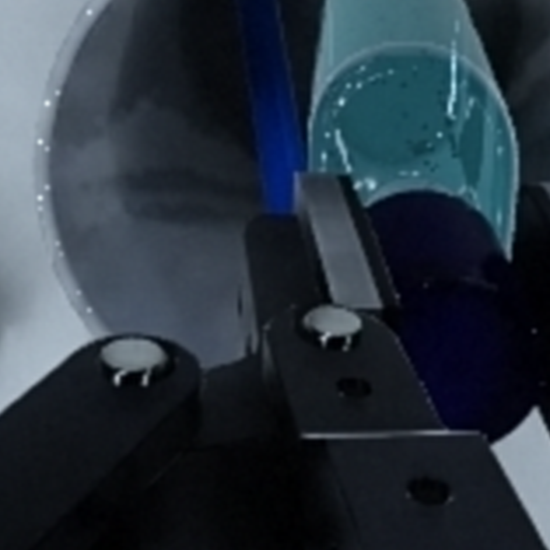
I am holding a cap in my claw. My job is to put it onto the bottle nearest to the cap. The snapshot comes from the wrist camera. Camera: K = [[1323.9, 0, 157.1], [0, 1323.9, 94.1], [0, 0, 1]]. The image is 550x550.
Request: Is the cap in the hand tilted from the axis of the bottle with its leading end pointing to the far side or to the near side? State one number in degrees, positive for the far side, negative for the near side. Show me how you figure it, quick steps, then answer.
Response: If it were straight, the cap would be seen about 26° from end-on
It's seen about 28° from end-on
Its rear end leans 28 - 26 = 2° to the far side, so its leading end points to the near side
Answer: -2
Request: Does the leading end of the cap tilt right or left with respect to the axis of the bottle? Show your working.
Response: Leading end at (416, 266)
20 mm back along its center line: (437, 344)
If it were straight, that would be at (424, 340)
The difference has a component of 13.2 px right
At about 8.63 px/mm, that's 13.2 / 8.63 = 1.5 mm
Its rear end leans asin(1.5 / 20) = 4° that way, so its leading end points left
Answer: Left
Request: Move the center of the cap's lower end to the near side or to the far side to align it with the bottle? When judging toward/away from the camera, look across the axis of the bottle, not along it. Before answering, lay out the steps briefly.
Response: Leading end at (416, 266), bottle at (413, 226)
Gap along the axis ≈ 19.3 mm
Pushed straight on, it lands at (410, 208)
Its miss has a component of 18.3 px to the near side
Scale that way ≈ 6.31 px/mm
Offset = 18.3 / 6.31 = 2.9 mm
Answer: Far side
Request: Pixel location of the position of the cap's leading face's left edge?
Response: (331, 275)
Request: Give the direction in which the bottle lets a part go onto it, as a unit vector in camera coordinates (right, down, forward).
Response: [0.14, -0.31, 0.94]
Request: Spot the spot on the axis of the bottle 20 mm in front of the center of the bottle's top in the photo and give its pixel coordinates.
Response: (420, 288)
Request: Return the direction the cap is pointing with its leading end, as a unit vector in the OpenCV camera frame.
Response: [0.06, -0.34, 0.94]
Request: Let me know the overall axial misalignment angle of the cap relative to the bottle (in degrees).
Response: 5°
